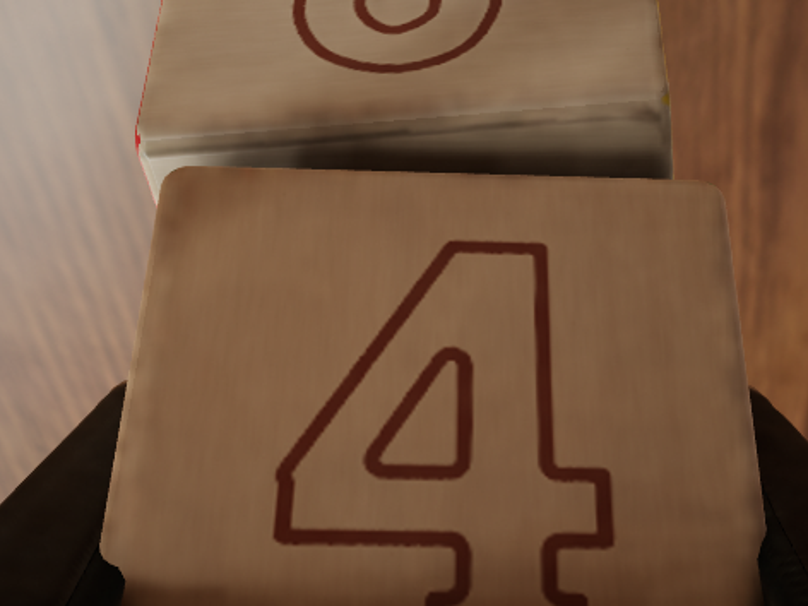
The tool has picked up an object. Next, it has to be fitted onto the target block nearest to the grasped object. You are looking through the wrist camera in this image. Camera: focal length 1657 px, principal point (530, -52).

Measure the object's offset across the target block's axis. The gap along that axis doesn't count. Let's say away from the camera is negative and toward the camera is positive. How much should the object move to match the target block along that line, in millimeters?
-1.5 mm
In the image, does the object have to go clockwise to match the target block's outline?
No.
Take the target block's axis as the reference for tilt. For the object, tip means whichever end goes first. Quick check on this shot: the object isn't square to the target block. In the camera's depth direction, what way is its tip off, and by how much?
Toward the camera, 4°
